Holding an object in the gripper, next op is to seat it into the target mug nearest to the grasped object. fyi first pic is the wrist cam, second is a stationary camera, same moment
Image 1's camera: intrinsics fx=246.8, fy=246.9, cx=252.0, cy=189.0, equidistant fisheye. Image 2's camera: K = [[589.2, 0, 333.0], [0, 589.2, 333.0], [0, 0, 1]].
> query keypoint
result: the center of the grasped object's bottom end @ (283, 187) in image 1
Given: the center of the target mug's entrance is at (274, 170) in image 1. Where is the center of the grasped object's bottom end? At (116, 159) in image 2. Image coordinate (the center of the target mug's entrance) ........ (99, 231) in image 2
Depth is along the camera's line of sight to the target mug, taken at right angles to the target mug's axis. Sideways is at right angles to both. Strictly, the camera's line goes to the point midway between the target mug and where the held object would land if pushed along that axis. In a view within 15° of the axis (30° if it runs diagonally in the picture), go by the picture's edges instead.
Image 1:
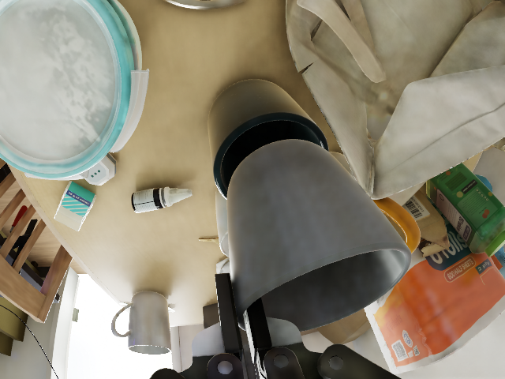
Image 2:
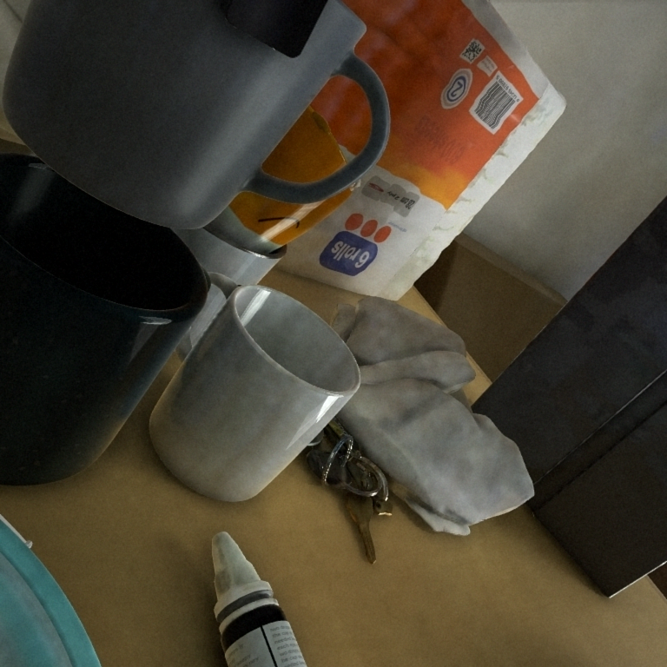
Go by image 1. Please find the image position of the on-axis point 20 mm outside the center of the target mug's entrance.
(281, 186)

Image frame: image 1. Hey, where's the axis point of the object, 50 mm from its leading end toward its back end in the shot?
(308, 246)

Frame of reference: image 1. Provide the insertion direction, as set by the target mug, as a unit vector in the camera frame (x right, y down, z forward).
[-0.19, -0.65, 0.74]

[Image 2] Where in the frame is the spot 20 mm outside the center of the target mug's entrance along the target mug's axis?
(123, 188)

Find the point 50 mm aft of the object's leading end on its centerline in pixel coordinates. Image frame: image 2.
(190, 30)

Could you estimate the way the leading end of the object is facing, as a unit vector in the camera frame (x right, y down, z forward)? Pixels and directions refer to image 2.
[-0.60, 0.71, 0.38]

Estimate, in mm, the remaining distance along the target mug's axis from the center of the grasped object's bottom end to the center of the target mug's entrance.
29.5 mm

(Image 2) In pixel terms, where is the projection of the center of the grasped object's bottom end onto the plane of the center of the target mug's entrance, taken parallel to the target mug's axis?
(79, 226)

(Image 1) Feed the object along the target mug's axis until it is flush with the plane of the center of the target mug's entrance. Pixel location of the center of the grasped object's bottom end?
(272, 162)

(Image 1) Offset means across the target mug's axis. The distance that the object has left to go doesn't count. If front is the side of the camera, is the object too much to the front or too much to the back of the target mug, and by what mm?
Too much to the front, 7.8 mm.

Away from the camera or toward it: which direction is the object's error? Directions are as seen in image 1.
Toward the camera.
